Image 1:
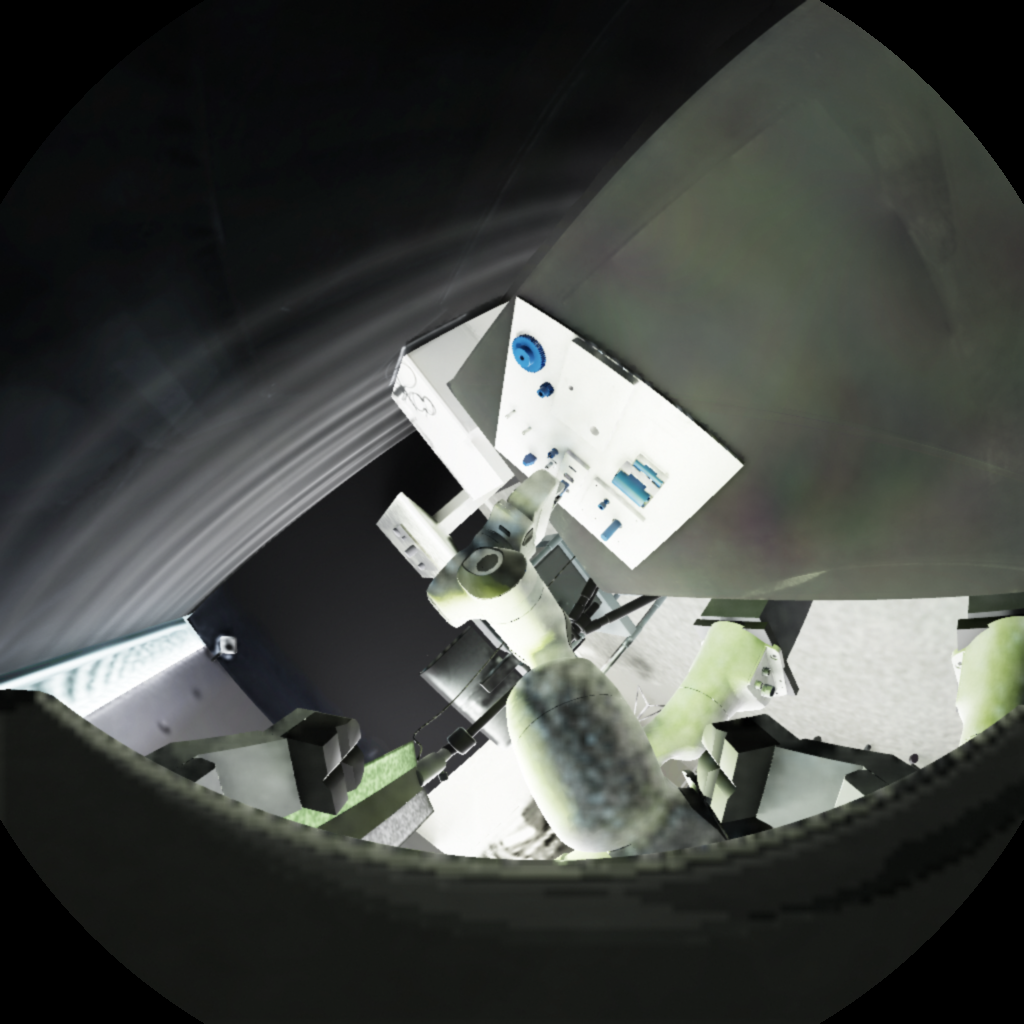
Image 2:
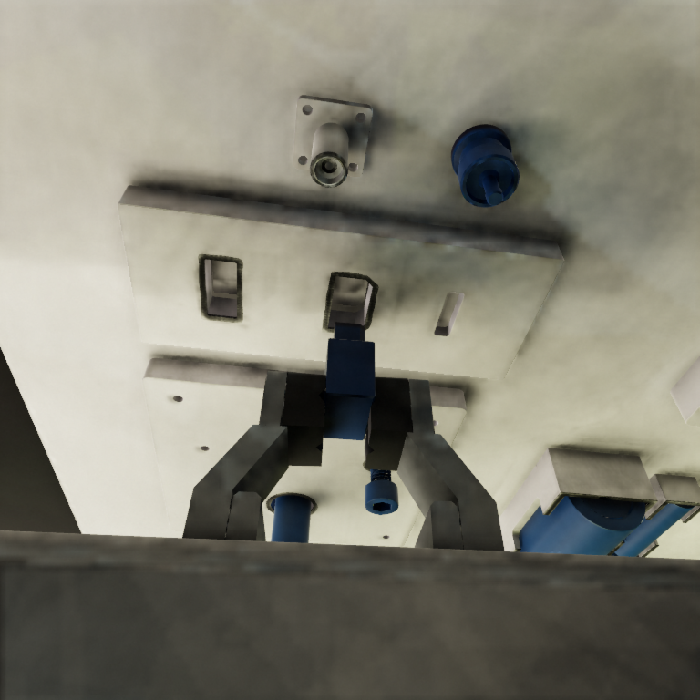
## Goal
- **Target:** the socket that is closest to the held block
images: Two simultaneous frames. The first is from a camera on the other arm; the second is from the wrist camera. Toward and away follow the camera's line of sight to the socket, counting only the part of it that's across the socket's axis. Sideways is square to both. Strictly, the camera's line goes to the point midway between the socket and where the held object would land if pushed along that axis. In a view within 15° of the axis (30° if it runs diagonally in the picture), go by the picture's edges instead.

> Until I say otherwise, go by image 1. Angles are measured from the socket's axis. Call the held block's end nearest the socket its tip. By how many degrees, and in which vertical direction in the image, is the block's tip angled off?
6° up

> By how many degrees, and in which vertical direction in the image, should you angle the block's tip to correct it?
6° down

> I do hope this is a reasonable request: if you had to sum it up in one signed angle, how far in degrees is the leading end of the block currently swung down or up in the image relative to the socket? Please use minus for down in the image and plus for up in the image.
+6°

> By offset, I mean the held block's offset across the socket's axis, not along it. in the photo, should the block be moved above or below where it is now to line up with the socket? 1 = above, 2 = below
1

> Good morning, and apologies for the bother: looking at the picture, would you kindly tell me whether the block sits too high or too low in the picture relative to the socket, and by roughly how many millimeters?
Too low, by 3 mm

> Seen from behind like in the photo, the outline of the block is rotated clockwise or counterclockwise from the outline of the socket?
counterclockwise
